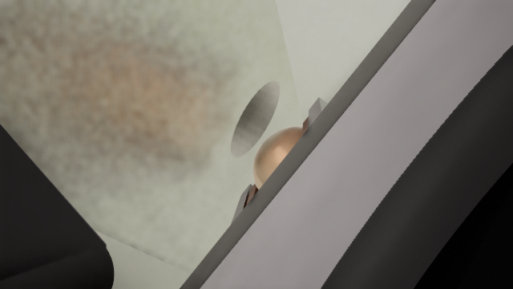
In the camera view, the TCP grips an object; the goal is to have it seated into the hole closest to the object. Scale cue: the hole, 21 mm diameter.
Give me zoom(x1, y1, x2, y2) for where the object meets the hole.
zoom(150, 40, 310, 200)
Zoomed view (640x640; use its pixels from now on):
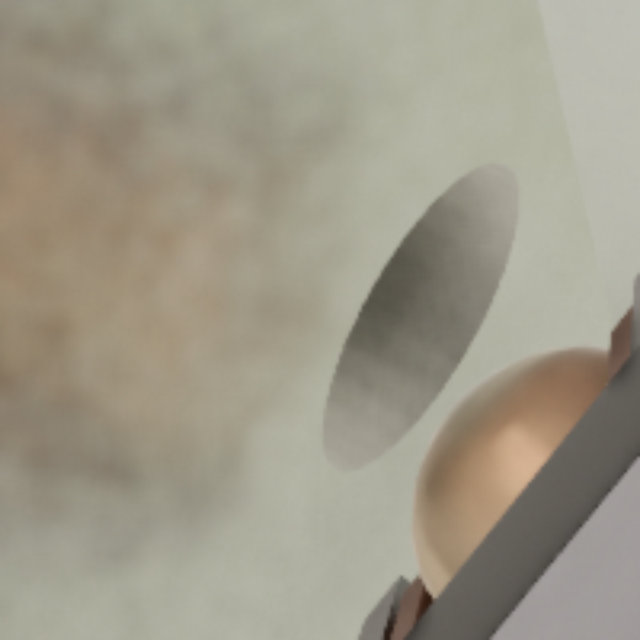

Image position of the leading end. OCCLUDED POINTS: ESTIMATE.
x=465, y=406

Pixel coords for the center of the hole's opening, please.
x=424, y=319

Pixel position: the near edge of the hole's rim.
x=372, y=287

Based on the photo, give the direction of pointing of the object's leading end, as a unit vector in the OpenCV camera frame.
[-0.68, -0.66, 0.31]

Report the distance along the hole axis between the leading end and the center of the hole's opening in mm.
7.1 mm

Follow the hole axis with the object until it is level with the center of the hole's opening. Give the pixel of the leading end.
x=364, y=347

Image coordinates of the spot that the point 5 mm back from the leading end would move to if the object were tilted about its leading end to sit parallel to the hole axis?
x=539, y=448

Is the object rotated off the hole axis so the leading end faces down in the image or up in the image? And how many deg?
13° up

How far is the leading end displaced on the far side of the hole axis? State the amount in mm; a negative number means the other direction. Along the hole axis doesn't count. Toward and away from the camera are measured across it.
-6.9

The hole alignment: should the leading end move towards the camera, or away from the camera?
away

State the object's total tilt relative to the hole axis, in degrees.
13
